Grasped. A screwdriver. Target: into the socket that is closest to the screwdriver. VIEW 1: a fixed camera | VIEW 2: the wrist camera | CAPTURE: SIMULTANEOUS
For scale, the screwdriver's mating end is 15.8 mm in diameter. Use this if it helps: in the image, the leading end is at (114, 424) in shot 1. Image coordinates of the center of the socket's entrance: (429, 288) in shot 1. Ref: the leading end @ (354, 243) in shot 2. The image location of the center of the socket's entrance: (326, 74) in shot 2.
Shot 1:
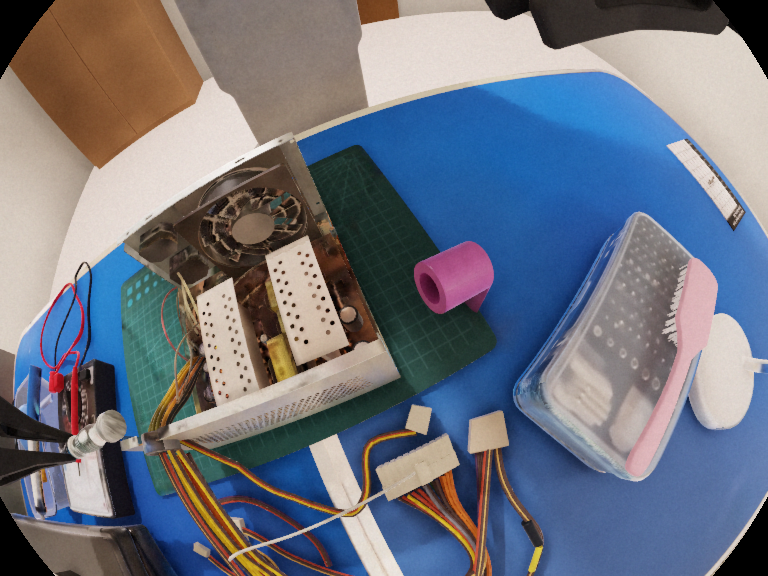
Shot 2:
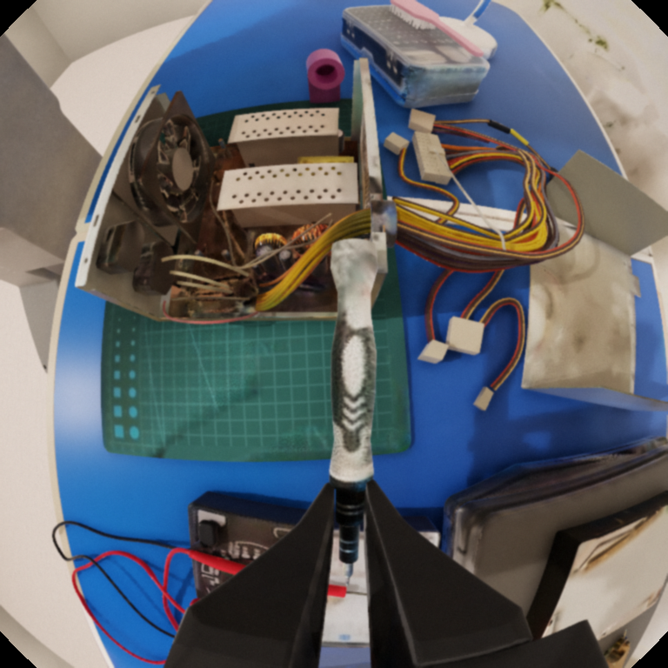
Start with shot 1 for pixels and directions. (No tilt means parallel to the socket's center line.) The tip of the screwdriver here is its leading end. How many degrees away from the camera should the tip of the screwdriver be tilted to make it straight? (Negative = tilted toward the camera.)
24°
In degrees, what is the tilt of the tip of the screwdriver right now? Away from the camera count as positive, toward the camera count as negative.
-24°
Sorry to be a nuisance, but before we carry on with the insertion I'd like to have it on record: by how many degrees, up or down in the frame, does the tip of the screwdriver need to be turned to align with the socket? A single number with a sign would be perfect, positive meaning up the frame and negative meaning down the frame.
-2°
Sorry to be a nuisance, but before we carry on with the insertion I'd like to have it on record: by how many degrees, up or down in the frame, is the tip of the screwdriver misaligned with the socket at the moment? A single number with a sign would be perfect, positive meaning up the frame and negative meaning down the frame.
+2°
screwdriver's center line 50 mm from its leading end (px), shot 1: (88, 440)
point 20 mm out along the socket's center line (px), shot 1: (393, 306)
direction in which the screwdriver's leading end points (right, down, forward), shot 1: [0.87, -0.47, -0.11]
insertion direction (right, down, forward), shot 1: [0.87, -0.40, 0.30]
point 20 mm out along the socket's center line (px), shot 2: (328, 82)
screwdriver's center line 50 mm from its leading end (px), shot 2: (352, 391)
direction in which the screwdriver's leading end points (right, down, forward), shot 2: [0.01, -1.00, -0.02]
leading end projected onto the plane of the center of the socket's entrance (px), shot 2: (320, 72)
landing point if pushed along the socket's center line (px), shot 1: (425, 280)
